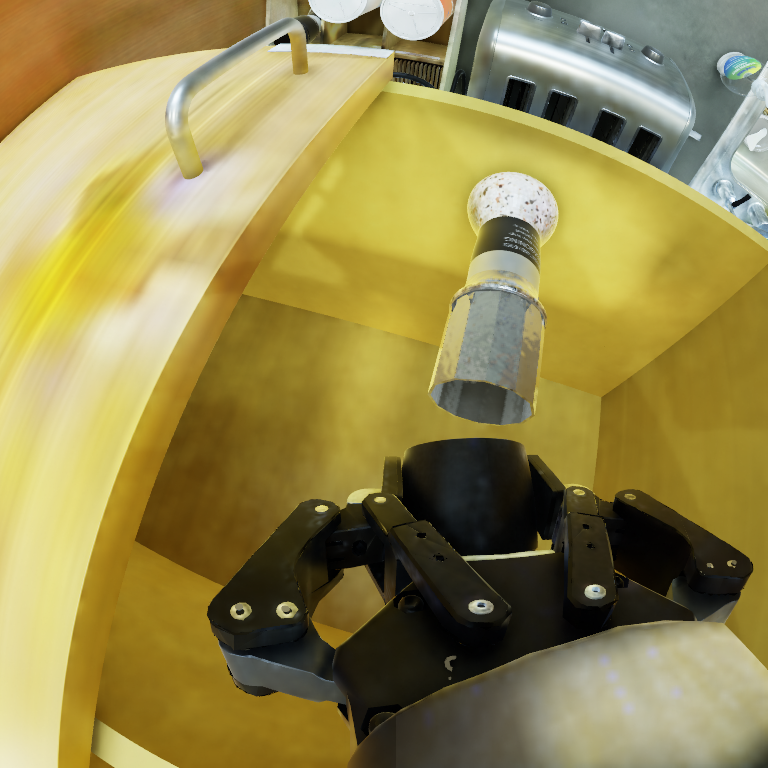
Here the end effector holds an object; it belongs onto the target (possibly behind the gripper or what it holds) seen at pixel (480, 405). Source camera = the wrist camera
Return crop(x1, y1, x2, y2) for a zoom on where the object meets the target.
crop(360, 310, 630, 580)
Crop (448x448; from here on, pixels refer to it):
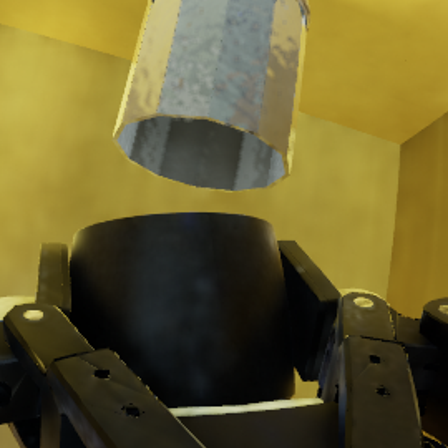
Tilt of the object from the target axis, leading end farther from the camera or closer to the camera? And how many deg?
closer, 5°
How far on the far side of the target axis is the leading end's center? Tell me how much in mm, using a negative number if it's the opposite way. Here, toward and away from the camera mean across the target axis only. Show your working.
Leading end at (173, 233), target at (200, 157)
Gap along the axis ≈ 23.9 mm
Pushed straight on, it lands at (192, 148)
Its miss has a component of 7.5 px closer to the camera
Scale that way ≈ 1.46 px/mm
Offset = 7.5 / 1.46 = 5.1 mm
Final answer: -5.1
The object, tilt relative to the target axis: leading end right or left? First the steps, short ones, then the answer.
Leading end at (173, 233)
30 mm back along its center line: (176, 351)
If it were straight, that would be at (145, 347)
The difference has a component of 31.5 px right
At about 4.06 px/mm, that's 31.5 / 4.06 = 7.8 mm
Its back end leans asin(7.8 / 30) = 15° that way, so its leading end points left
Final answer: left
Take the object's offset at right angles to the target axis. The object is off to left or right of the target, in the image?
Left
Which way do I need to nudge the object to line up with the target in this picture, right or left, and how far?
Right, 2.6 mm
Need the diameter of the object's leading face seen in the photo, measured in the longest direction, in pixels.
201 px
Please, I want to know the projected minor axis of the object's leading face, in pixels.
37 px
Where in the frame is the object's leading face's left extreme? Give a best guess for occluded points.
(73, 236)
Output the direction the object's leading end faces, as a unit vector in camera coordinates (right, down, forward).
[0.01, -0.94, 0.35]
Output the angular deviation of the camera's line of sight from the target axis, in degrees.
67°
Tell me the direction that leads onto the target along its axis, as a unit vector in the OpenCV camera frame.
[0.28, -0.88, 0.38]
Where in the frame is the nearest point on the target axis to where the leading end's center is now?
(182, 240)
